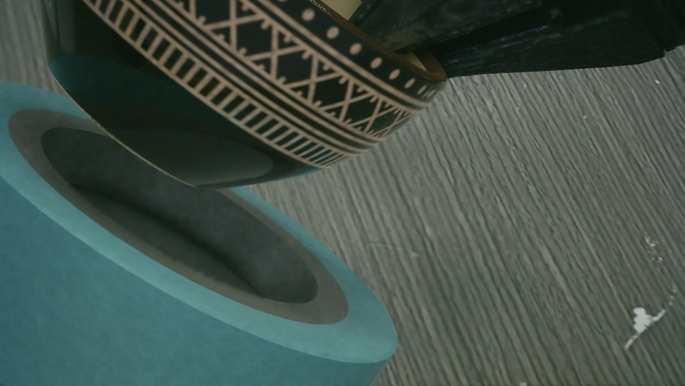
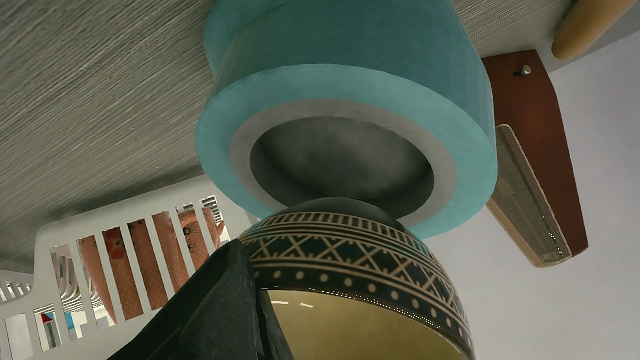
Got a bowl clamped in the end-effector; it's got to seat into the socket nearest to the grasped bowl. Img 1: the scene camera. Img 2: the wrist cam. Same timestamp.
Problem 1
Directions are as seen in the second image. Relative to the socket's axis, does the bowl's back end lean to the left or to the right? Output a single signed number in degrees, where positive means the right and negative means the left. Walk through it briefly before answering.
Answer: Leading end at (344, 232)
50 mm back along its center line: (327, 333)
If it were straight, that would be at (329, 339)
The difference has a component of 2.5 px to the left
At about 2.46 px/mm, that's 2.5 / 2.46 = 1.0 mm
Its back end leans asin(1.0 / 50) = 1° that way, so its leading end points to the right
=> -1
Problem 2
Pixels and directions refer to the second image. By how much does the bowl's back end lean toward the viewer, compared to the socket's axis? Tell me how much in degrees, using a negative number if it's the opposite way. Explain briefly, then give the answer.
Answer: If it were straight, the bowl would be seen about 63° from end-on
It's seen about 55° from end-on
Its back end leans 63 - 55 = 8° toward the viewer, so its leading end points away from the viewer
=> +8
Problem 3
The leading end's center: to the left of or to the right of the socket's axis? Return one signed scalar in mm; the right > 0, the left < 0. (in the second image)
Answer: +6.2
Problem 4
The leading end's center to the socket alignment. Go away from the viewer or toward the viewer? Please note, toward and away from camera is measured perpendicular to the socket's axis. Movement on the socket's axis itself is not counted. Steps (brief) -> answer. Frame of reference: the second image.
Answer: The second image: leading end at (344, 232), socket at (339, 178)
The first image: leading end at (131, 124), socket at (182, 212)
Let g be the gap along the axis, d the offset away from the second image's camera, and s the offset to the right in the second image
s ≈ 6.2 mm
In the second image it looks 24.7 mm out along the axis: 0.83 g + 0.56 d - 0.01 s = 24.7
In the first image it looks -22.8 mm across the axis (right is positive): -1.0 d - 0.03 s = -22.8
Solving: g = 14.6 mm, d = 22.6 mm
=> toward
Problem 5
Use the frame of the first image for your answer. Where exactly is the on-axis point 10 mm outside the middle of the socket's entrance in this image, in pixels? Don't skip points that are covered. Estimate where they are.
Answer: (201, 181)
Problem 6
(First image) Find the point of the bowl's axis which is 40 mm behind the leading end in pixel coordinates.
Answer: (226, 2)
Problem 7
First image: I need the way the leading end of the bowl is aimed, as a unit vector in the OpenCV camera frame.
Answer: [-0.62, 0.76, 0.17]
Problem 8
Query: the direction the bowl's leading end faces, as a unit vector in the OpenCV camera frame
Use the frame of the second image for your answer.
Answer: [0.17, -0.74, 0.65]
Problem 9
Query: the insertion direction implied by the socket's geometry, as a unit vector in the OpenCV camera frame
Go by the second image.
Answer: [0.16, -0.82, 0.55]
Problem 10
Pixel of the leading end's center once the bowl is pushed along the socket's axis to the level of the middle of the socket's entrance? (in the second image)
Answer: (348, 206)
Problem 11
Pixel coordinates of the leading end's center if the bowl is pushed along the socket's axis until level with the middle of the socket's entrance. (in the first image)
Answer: (103, 172)
